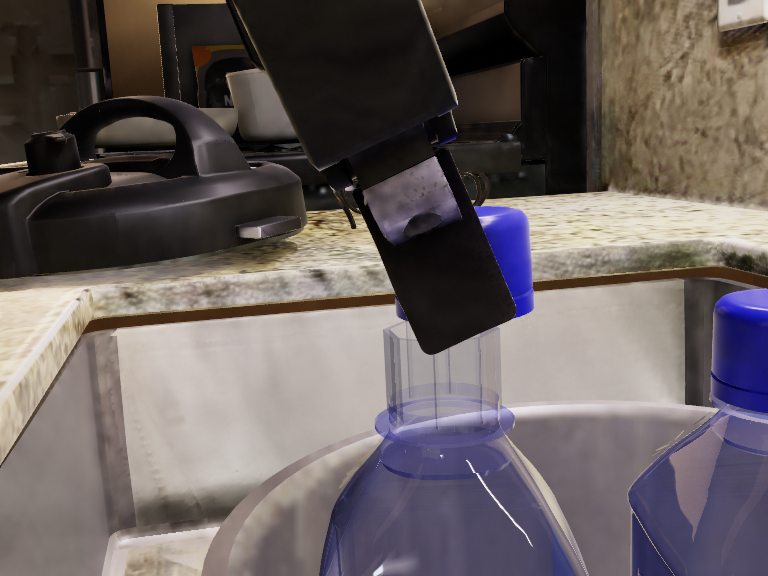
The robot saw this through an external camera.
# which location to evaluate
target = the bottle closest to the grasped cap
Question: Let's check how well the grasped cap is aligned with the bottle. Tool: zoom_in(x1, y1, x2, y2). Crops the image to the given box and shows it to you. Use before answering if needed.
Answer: zoom_in(240, 230, 540, 530)
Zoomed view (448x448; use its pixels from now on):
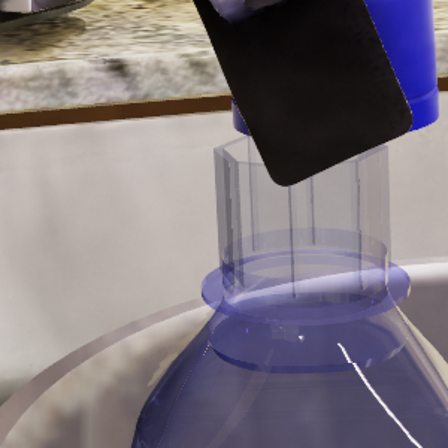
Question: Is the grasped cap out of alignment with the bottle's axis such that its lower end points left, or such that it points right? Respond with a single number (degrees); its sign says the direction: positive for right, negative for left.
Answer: 1
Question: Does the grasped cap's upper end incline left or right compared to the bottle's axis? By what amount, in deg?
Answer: 1 deg left
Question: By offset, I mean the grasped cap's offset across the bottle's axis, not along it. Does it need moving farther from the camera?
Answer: No.
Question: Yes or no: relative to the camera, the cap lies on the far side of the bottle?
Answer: Yes
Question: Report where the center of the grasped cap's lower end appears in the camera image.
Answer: [335, 118]
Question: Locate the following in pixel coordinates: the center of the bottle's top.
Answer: [300, 147]
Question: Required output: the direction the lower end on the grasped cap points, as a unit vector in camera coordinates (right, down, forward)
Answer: [0.07, 0.98, 0.18]
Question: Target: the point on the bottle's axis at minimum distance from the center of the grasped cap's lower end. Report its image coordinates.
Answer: [299, 128]
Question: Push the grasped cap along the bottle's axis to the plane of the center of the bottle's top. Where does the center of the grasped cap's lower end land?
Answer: [336, 137]
